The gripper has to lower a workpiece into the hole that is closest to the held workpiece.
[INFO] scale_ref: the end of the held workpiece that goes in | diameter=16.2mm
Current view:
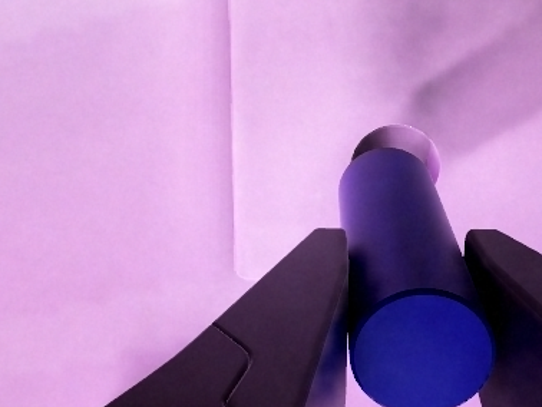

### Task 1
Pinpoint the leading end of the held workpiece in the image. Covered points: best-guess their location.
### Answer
(385, 191)
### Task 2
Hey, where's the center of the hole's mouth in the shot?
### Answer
(395, 167)
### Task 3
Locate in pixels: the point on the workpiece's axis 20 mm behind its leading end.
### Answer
(395, 243)
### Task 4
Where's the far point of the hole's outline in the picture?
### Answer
(403, 207)
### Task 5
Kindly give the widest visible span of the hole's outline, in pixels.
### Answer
88
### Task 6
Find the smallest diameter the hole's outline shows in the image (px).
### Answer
83
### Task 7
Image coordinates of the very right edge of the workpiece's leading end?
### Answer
(433, 181)
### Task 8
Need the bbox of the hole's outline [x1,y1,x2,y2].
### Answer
[351, 124, 439, 208]
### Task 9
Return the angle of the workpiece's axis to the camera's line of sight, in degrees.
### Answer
22.0
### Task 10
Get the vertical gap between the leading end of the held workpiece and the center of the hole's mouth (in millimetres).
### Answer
16.9
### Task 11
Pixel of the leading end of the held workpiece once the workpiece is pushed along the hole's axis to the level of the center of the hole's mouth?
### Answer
(379, 158)
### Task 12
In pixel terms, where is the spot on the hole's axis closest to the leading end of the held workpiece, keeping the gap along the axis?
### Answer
(403, 202)
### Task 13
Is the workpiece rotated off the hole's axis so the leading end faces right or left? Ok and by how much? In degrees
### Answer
0.1° left
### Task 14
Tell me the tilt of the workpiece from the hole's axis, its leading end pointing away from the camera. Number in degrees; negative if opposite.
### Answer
0.4
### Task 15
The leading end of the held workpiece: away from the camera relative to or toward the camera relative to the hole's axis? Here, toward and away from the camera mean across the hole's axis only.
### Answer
Toward
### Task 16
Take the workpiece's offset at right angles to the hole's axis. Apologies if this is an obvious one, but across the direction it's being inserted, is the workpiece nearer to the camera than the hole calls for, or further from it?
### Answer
nearer
